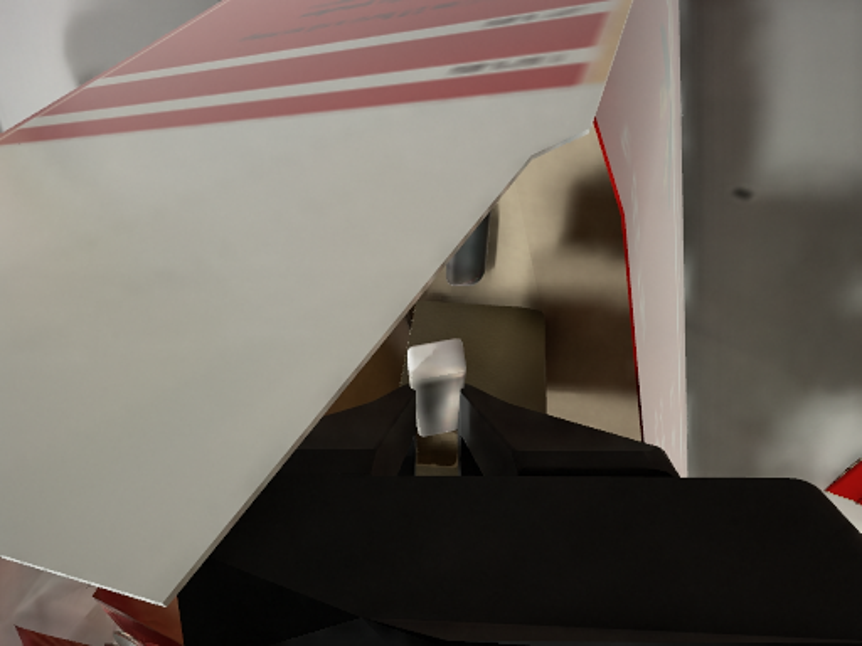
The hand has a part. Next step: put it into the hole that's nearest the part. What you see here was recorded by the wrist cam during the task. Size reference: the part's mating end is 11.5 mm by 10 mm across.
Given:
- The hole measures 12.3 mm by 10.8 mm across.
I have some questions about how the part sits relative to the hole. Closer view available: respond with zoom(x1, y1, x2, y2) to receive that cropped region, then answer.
zoom(290, 290, 530, 530)
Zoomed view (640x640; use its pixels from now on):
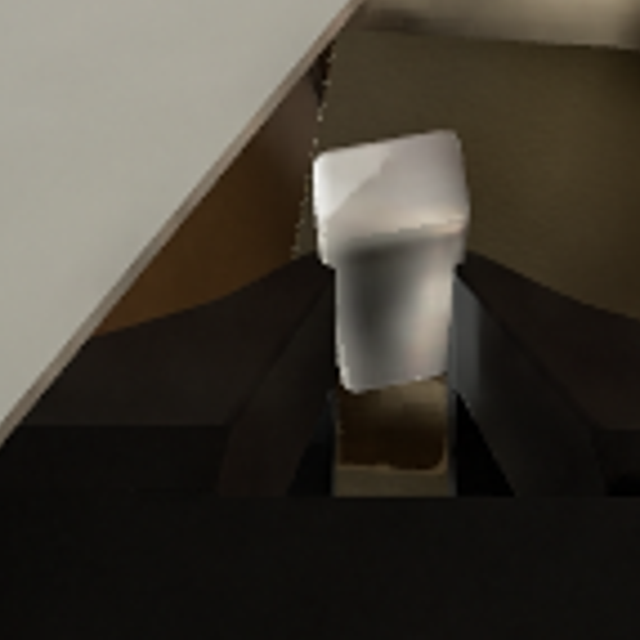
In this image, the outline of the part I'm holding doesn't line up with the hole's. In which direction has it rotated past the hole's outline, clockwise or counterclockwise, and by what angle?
Counterclockwise, 12.2°.
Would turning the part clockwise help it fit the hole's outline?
Yes.
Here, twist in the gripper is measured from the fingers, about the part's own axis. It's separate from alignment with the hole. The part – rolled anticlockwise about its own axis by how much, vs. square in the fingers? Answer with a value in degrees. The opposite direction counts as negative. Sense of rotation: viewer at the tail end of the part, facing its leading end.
6.2
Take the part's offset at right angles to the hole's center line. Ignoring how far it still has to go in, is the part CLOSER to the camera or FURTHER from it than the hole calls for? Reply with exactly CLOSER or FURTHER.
CLOSER
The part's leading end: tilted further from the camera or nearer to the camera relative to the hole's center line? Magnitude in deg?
6.7° further
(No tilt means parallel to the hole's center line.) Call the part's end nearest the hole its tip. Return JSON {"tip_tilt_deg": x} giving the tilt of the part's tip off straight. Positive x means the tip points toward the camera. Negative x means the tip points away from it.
{"tip_tilt_deg": -6.7}
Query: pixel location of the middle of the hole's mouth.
(386, 421)
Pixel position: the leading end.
(387, 348)
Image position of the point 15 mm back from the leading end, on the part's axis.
(386, 260)
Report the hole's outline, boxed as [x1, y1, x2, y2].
[319, 373, 451, 472]
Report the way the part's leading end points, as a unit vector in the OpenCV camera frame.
[0.01, 0.62, 0.78]
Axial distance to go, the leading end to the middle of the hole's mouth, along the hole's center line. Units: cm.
1.7 cm
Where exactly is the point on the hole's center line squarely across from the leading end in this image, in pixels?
(384, 320)
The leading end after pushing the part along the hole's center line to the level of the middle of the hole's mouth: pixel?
(389, 449)
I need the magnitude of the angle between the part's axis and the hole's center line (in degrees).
6.7
